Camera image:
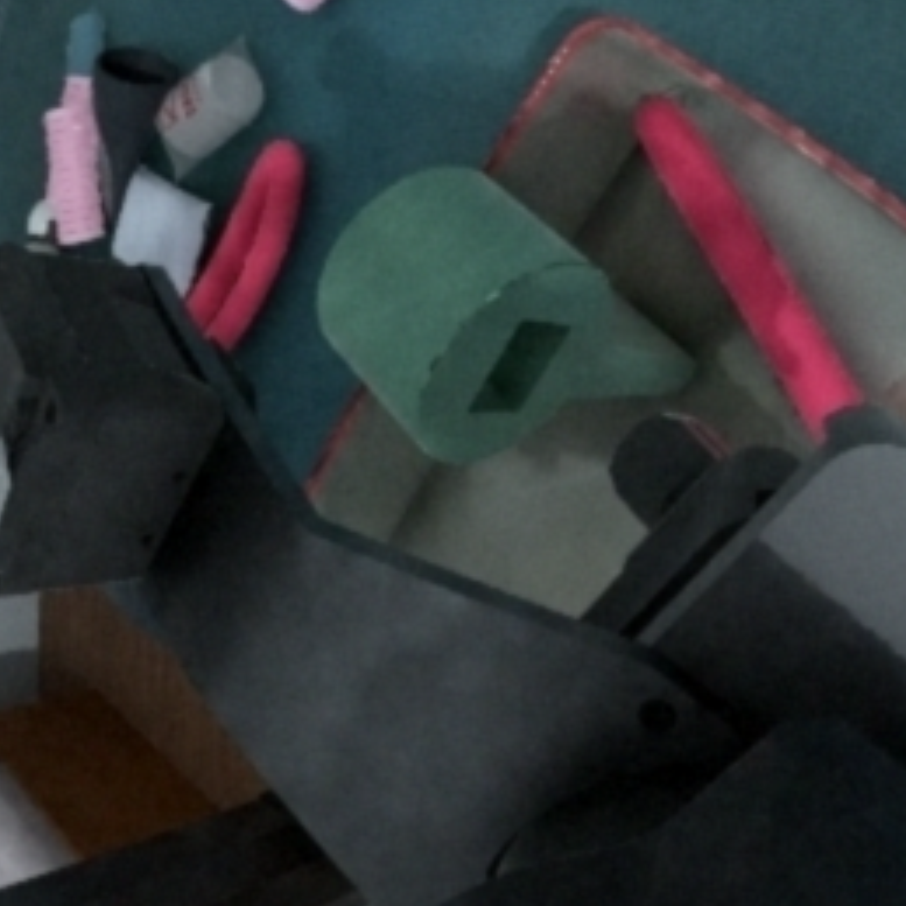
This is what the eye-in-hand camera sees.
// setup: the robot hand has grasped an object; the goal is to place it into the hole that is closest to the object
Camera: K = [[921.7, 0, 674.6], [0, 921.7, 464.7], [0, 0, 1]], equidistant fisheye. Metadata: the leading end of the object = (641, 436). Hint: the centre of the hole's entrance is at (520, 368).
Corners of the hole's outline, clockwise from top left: (522, 319), (573, 326), (518, 412), (466, 412)
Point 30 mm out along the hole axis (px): (606, 451)
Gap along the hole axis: 33.6 mm
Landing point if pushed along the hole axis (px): (542, 343)
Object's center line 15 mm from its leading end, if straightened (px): (690, 481)

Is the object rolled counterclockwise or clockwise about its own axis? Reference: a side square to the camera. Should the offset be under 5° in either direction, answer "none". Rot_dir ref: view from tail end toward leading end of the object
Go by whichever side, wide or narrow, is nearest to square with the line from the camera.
Counterclockwise

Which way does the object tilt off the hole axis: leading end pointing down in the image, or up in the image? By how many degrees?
Up, 4°

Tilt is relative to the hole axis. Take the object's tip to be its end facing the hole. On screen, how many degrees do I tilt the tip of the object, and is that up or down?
4°, down
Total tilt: 5°
